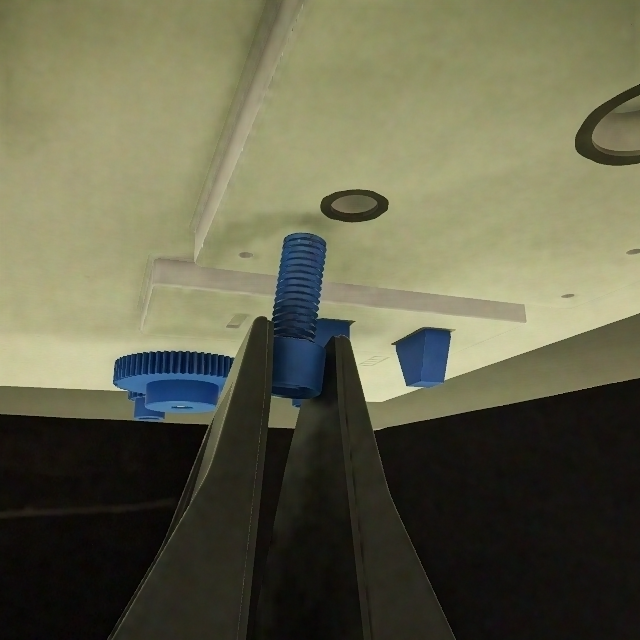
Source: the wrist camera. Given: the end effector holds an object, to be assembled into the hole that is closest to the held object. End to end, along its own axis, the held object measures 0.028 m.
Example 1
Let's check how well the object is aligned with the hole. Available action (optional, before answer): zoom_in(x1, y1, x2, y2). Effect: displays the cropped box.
zoom_in(120, 130, 400, 410)
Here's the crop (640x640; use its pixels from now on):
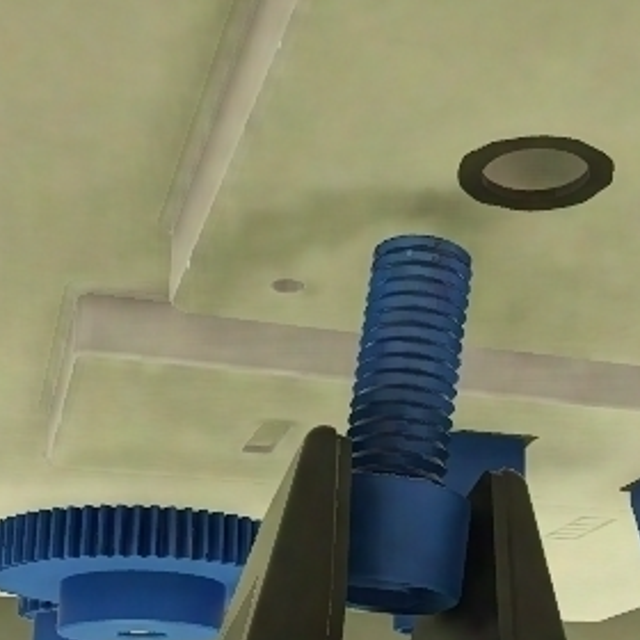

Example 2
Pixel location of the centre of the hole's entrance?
(535, 175)

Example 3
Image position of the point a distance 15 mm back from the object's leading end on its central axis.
(401, 430)

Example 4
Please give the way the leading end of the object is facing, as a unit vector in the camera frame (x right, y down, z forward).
[0.11, -0.94, 0.31]

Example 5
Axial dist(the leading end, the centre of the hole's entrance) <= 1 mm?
No

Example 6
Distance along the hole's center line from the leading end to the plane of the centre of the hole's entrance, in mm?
6.1 mm

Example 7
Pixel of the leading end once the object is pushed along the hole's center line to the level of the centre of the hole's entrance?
(423, 190)

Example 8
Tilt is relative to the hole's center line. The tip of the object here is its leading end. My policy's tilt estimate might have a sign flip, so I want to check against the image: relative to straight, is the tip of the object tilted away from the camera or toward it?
The tip is tilted away from the camera.

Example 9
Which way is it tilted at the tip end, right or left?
right

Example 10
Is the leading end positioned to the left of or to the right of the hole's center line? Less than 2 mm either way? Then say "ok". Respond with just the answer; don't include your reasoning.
Left

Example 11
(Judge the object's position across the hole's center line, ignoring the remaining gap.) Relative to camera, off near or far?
Far

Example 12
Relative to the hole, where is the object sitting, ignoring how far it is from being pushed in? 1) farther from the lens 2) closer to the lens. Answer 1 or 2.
1

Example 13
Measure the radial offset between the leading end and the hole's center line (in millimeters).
9.5
